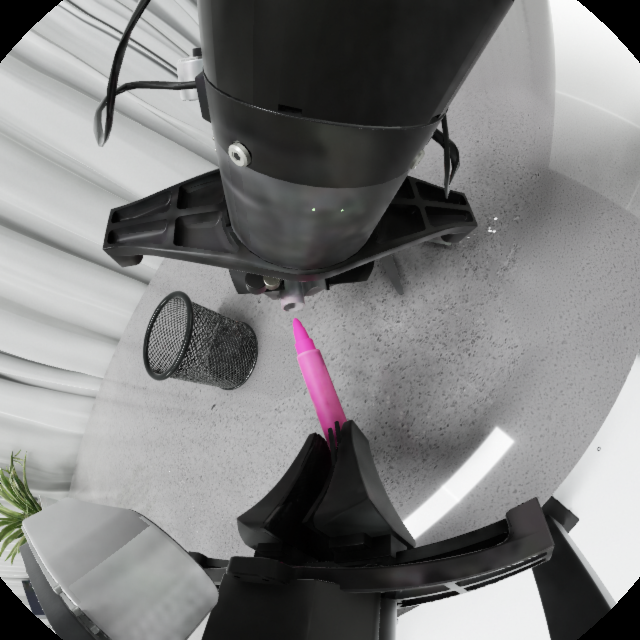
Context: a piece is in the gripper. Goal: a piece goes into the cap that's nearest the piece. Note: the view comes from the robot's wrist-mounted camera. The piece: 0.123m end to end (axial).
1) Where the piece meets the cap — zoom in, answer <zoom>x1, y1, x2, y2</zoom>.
<zoom>250, 290, 350, 390</zoom>
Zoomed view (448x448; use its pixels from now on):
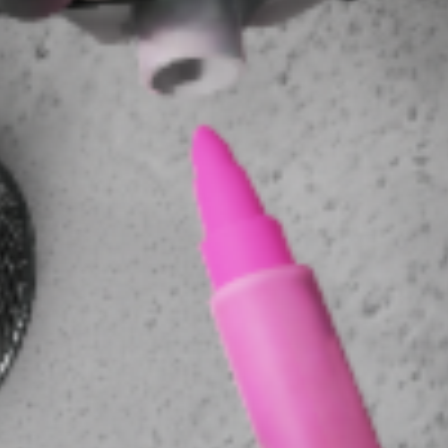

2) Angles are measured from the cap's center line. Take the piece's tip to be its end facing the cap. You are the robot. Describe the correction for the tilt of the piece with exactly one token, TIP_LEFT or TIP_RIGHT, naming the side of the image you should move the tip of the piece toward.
TIP_RIGHT
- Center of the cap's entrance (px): (193, 77)
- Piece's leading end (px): (201, 126)
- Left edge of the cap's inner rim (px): (149, 83)
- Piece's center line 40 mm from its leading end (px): (295, 389)
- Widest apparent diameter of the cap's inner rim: 89 px
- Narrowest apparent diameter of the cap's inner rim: 38 px
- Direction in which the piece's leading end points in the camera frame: [-0.34, -0.87, 0.37]
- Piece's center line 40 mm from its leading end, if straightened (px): (241, 404)
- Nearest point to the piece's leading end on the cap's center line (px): (198, 115)
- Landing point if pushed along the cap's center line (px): (195, 89)
